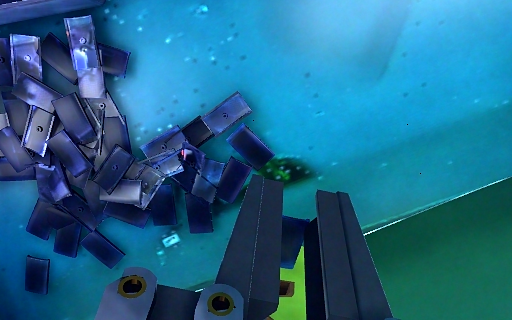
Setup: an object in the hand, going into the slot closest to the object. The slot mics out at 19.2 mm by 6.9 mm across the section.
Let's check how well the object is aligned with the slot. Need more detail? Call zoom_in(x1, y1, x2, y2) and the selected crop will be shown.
zoom_in(200, 200, 320, 320)
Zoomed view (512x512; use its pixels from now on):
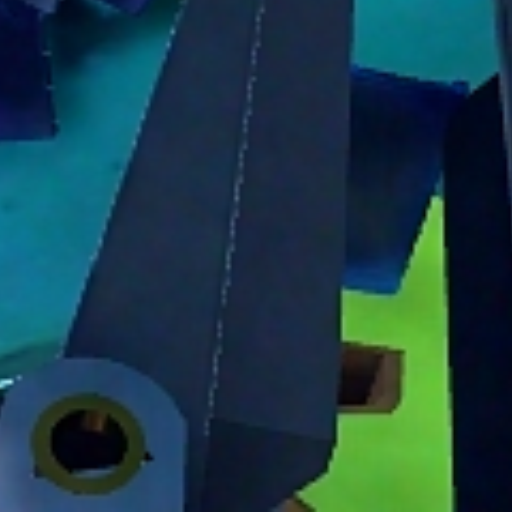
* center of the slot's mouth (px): (293, 369)
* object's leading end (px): (324, 278)
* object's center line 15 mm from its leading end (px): (357, 172)
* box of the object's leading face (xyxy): [251, 256, 396, 299]
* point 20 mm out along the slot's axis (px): (321, 269)
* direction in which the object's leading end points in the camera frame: [-0.19, 0.84, 0.51]
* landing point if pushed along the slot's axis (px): (307, 336)
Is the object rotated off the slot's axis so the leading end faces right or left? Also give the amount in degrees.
1° left
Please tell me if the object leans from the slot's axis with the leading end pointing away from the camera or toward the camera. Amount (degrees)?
13° toward
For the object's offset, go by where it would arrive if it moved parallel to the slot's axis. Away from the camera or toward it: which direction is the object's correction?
Toward the camera.
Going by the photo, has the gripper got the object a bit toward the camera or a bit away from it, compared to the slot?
A bit away from the camera, 4.2 mm.
